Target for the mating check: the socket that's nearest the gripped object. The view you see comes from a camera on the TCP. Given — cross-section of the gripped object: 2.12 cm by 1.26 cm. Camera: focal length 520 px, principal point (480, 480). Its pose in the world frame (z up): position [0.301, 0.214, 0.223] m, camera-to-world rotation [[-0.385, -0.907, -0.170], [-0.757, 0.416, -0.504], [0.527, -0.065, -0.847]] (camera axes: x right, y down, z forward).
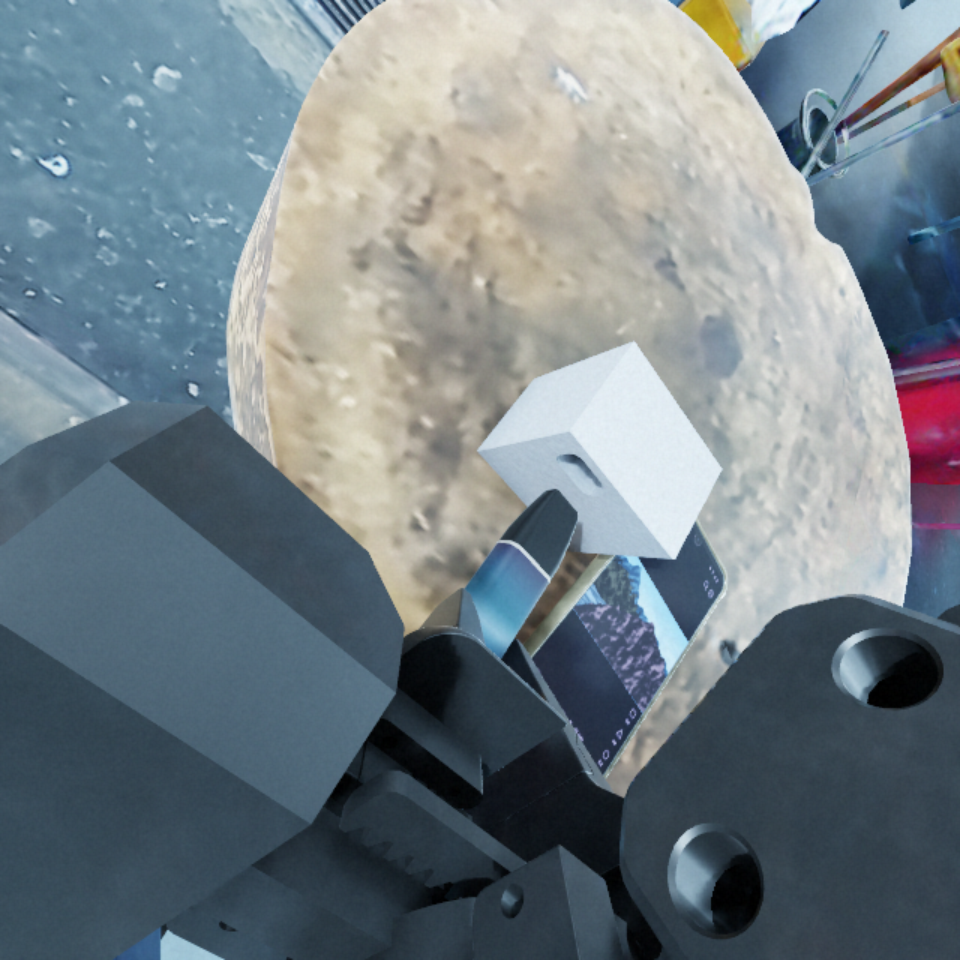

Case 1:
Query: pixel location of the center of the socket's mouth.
(581, 475)

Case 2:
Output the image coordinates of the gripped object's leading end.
(564, 501)

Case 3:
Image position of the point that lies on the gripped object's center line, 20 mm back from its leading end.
(534, 545)

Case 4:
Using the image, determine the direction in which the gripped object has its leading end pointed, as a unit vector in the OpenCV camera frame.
[0.56, -0.71, 0.42]

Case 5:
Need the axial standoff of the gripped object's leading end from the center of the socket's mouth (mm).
14.2

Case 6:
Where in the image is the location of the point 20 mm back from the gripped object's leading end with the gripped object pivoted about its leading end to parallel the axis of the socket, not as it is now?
(534, 545)

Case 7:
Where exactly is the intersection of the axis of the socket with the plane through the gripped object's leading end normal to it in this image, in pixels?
(562, 504)

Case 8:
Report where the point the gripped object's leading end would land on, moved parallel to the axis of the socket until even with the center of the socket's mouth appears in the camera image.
(583, 472)

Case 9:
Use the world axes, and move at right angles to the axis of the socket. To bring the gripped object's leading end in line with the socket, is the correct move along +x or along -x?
-x

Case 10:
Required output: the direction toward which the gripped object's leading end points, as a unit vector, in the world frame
[0.36, -0.93, -0.01]

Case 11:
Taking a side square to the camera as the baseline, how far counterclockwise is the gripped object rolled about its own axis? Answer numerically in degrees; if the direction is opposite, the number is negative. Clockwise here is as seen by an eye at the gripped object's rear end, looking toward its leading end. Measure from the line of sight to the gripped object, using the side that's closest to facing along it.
-31

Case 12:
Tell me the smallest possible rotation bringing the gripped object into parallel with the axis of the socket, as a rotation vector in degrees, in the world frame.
[-1, 0, 1]

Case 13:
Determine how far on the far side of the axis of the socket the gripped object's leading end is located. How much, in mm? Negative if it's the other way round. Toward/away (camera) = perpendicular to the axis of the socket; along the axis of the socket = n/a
-2.4
